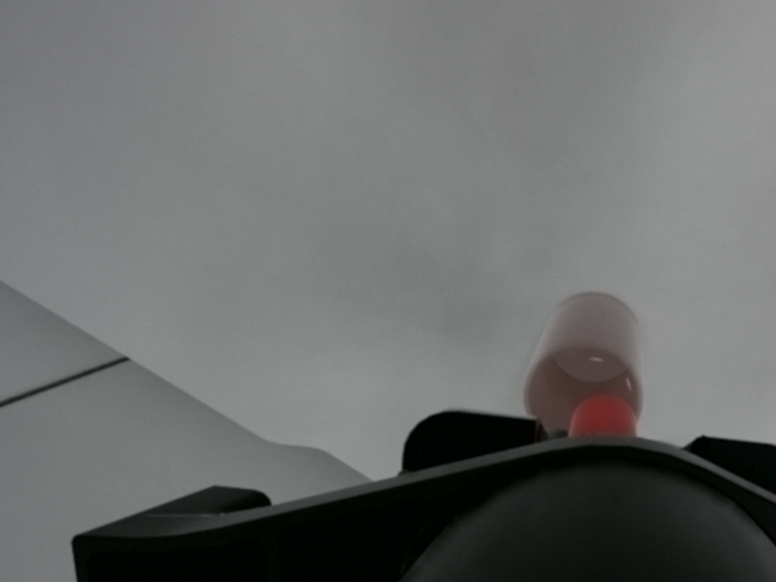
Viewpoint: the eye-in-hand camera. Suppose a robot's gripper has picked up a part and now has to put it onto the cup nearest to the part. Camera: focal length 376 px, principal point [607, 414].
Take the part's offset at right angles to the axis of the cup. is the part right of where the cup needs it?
yes

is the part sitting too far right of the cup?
yes

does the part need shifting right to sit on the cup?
no

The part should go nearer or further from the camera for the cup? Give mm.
Further, 3.7 mm.

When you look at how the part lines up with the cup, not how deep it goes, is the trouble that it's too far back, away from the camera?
No
